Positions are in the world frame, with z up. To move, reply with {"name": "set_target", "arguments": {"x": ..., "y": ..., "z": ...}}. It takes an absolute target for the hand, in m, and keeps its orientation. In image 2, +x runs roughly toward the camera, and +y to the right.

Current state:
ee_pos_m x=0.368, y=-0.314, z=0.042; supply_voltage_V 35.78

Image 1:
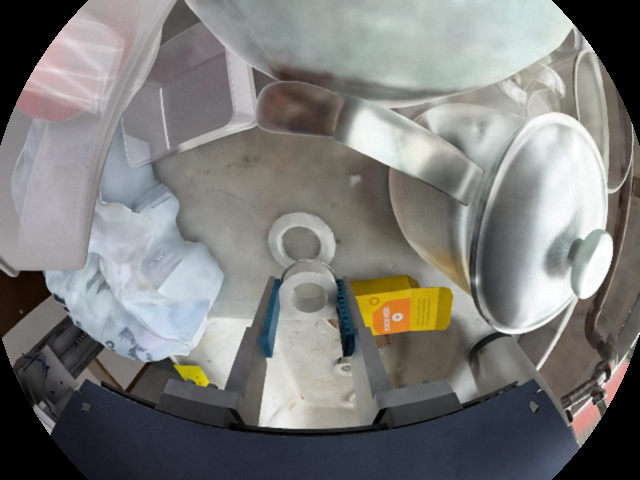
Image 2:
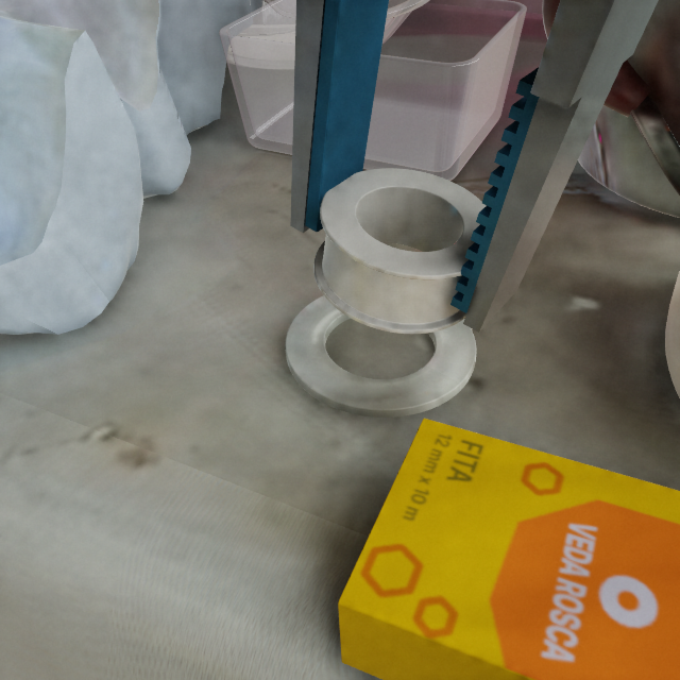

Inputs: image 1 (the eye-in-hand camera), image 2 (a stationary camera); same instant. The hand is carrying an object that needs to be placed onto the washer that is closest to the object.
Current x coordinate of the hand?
0.368 m
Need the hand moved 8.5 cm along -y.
{"name": "set_target", "arguments": {"x": 0.368, "y": -0.399, "z": 0.042}}
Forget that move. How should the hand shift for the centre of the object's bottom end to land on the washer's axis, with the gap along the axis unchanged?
{"name": "set_target", "arguments": {"x": 0.351, "y": -0.318, "z": 0.042}}
